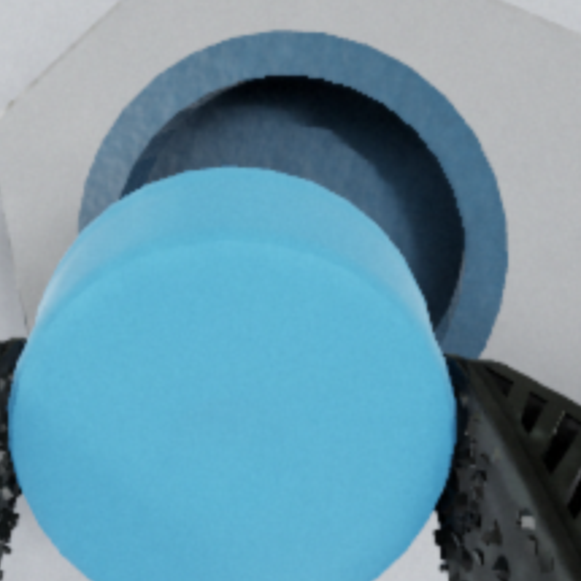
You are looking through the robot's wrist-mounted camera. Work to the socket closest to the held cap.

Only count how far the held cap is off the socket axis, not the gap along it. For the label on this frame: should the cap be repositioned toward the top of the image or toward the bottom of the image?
Top

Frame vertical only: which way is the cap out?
Toward the bottom

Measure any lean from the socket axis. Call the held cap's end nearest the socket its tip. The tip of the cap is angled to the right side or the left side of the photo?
It is angled to the left side.

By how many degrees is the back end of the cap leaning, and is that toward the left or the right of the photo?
11.5°, toward the right.

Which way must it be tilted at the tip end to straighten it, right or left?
right

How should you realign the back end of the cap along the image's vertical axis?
Tilt it up
